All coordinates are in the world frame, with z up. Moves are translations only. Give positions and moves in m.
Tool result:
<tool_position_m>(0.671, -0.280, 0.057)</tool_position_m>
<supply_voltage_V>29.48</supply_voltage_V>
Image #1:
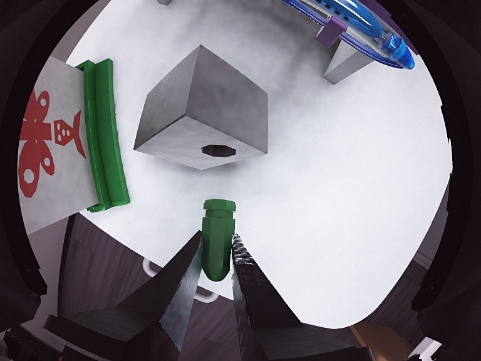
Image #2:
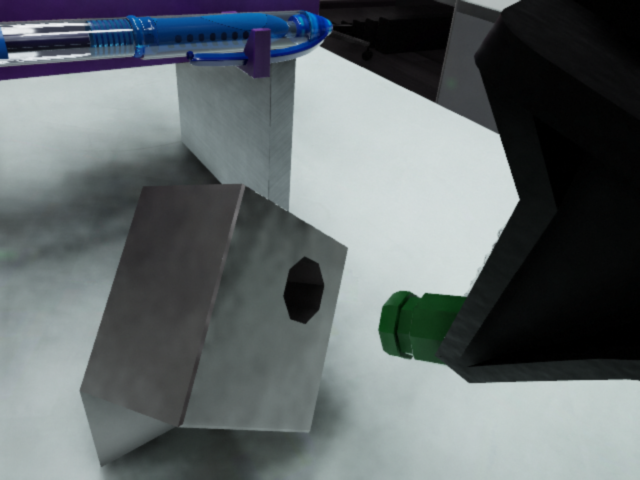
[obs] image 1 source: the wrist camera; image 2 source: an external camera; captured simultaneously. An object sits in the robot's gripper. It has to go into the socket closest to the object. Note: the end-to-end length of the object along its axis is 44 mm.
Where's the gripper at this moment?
(0.671, -0.280, 0.057)
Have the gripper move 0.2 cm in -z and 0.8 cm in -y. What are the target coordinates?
(0.671, -0.288, 0.055)
